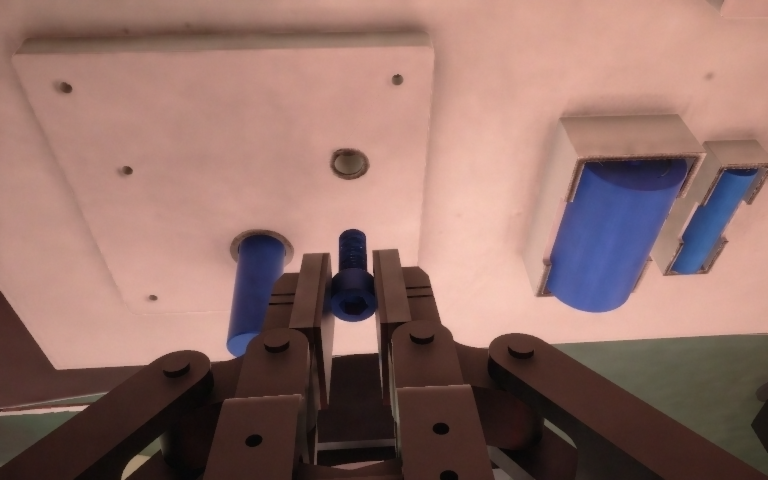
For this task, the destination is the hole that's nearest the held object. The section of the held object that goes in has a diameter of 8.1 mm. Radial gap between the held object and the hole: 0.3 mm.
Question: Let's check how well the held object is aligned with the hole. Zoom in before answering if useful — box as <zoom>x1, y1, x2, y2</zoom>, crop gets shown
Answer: <zoom>180, 100, 420, 340</zoom>
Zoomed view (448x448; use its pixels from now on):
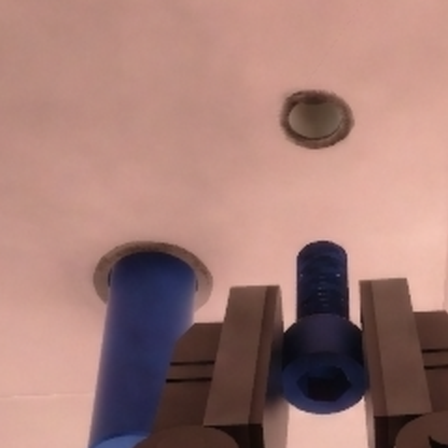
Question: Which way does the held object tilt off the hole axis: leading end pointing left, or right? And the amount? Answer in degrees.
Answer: 1° right
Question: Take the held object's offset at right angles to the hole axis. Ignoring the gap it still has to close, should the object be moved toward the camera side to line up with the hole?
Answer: Yes
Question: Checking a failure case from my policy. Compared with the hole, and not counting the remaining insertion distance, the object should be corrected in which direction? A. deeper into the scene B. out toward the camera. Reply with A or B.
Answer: B
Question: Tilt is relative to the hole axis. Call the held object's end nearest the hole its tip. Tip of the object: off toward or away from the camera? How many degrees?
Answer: Away, 7°
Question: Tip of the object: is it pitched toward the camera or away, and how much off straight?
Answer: Away, 7°
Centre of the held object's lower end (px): [321, 258]
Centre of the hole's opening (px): [315, 120]
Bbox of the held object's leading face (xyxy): [296, 238, 347, 278]
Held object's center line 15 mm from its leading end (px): [322, 322]
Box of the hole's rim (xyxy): [289, 98, 341, 140]
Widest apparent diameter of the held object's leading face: 51 px
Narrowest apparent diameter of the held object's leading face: 40 px
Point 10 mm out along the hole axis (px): [317, 158]
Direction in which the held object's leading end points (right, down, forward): [-0.05, -0.63, 0.78]
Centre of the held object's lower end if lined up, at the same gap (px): [319, 215]
